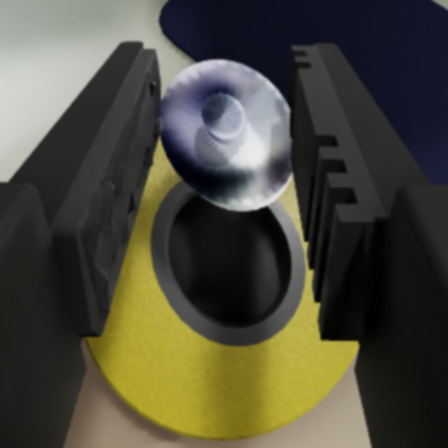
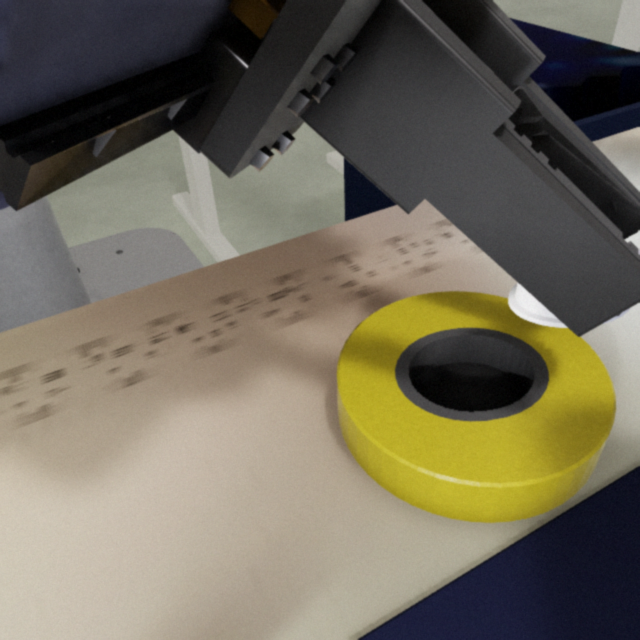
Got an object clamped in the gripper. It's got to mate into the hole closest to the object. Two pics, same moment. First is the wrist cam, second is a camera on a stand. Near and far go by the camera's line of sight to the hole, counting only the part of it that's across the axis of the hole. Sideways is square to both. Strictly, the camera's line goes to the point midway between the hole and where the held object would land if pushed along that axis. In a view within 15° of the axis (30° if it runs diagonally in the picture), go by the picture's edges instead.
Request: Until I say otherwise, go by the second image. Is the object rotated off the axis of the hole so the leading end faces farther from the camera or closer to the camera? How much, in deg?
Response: 5° closer
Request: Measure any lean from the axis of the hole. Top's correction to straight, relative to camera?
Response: 5° toward the camera.
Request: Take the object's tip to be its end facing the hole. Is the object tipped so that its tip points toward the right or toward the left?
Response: Its tip points toward the right.
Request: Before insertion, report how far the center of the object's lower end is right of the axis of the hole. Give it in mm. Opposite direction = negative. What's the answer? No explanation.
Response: 16.8
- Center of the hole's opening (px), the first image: [228, 250]
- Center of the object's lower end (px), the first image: [231, 142]
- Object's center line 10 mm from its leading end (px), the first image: [230, 131]
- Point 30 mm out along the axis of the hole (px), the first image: [238, 241]
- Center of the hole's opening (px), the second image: [471, 370]
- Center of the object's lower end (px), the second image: [569, 298]
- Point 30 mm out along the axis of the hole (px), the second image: [488, 268]
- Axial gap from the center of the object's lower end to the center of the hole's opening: 25.7 mm
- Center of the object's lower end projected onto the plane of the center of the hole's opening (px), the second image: [544, 385]
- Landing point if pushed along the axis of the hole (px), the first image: [225, 172]
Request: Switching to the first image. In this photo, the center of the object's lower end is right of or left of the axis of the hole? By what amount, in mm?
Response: 0.9 mm left
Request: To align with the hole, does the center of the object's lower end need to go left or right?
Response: Right
